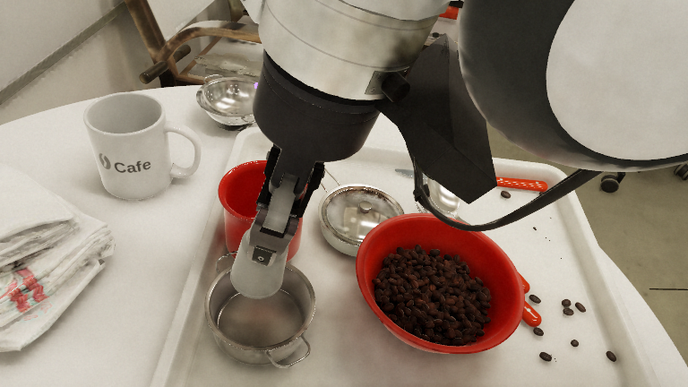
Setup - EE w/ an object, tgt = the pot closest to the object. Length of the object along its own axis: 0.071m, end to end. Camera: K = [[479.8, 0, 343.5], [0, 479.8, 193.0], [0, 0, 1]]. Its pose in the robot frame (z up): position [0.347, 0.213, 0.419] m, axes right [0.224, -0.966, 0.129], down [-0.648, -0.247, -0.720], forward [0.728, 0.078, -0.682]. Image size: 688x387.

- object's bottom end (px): (256, 276)
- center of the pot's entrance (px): (261, 300)
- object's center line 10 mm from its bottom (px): (258, 270)
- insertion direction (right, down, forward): [-0.13, 0.72, 0.68]
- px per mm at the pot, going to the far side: 0.9
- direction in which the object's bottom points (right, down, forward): [-0.27, 0.67, 0.69]
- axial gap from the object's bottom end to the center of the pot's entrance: 17.0 mm
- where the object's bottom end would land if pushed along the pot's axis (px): (256, 287)
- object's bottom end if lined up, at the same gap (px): (261, 289)
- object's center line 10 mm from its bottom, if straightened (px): (256, 269)
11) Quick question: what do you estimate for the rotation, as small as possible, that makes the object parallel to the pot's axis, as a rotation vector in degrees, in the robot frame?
[-9, 0, 0]
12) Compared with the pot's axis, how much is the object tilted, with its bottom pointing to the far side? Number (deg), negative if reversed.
+3
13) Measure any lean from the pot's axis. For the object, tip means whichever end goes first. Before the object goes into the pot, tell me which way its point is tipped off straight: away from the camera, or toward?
Away
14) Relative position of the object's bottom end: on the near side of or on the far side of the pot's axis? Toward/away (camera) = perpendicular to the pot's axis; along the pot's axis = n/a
far side
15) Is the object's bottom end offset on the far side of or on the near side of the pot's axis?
far side
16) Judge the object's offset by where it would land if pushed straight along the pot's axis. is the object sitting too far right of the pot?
no
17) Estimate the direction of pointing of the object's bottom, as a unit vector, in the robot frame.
[0.00, 0.15, -0.99]
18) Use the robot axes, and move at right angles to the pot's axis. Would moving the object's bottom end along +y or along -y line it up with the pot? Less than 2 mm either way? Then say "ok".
-y
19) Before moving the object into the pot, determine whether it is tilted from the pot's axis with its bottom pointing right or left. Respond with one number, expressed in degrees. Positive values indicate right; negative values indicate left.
-8
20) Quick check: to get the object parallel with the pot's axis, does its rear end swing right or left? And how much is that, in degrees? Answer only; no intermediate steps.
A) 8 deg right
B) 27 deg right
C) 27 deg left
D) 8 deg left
D
